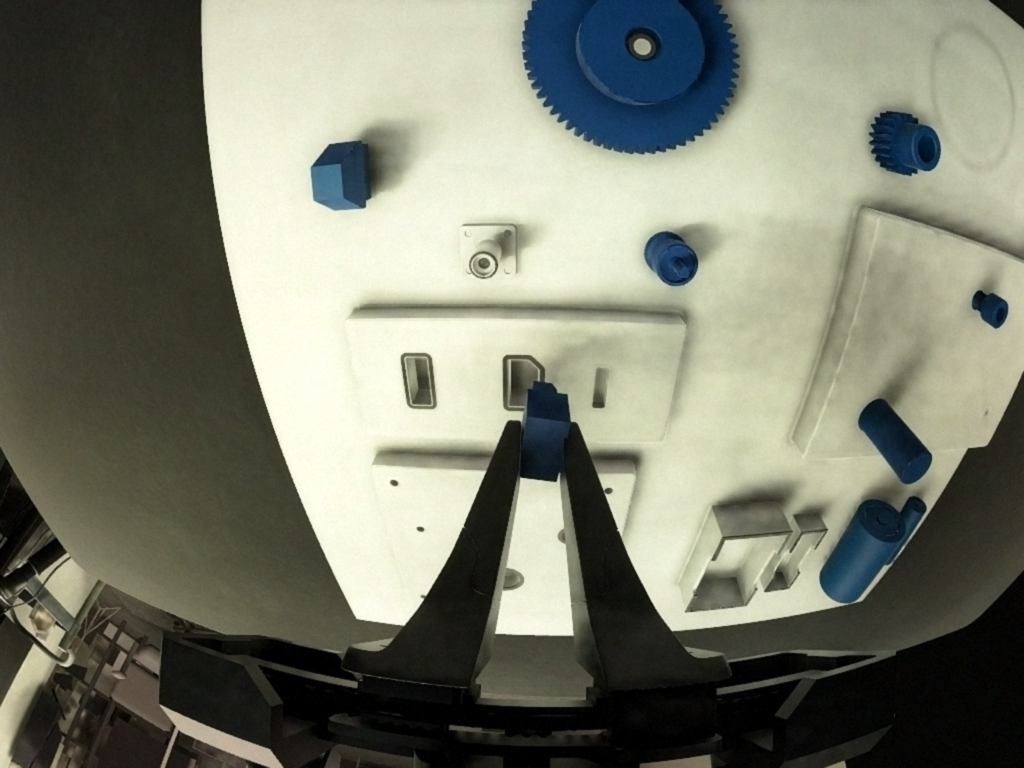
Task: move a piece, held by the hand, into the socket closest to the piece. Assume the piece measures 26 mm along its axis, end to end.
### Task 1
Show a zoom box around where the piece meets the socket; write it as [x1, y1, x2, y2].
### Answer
[460, 360, 630, 530]
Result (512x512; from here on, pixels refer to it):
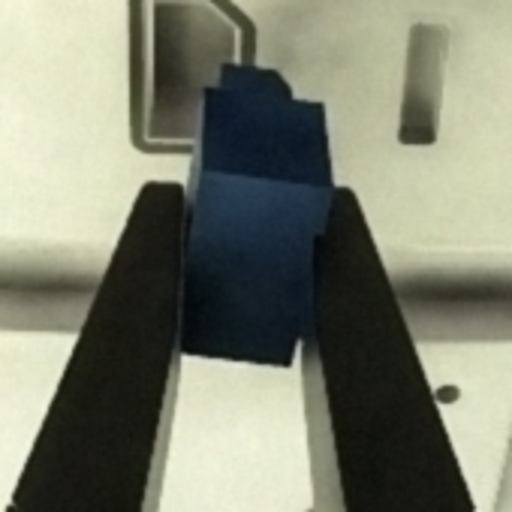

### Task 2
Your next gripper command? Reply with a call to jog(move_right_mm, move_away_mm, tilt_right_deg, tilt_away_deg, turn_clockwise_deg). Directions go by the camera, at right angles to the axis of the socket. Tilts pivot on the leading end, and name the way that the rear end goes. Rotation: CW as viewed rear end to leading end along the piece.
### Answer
jog(-6.2, -1.4, 0, 4, 0)

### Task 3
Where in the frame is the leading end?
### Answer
(245, 134)

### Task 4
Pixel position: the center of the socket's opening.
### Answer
(191, 73)

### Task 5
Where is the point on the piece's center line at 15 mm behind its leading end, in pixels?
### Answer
(247, 209)

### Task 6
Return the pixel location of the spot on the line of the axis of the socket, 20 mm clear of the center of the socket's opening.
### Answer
(186, 175)

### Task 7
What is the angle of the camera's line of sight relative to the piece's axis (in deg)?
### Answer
30

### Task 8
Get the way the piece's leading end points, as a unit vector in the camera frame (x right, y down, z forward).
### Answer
[0.05, -0.46, 0.89]

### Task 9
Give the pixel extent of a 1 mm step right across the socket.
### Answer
8.7

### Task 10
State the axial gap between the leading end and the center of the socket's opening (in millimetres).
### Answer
10

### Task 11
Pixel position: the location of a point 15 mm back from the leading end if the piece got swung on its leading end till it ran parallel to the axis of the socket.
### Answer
(246, 218)

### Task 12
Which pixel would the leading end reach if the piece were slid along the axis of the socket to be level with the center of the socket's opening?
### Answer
(245, 84)
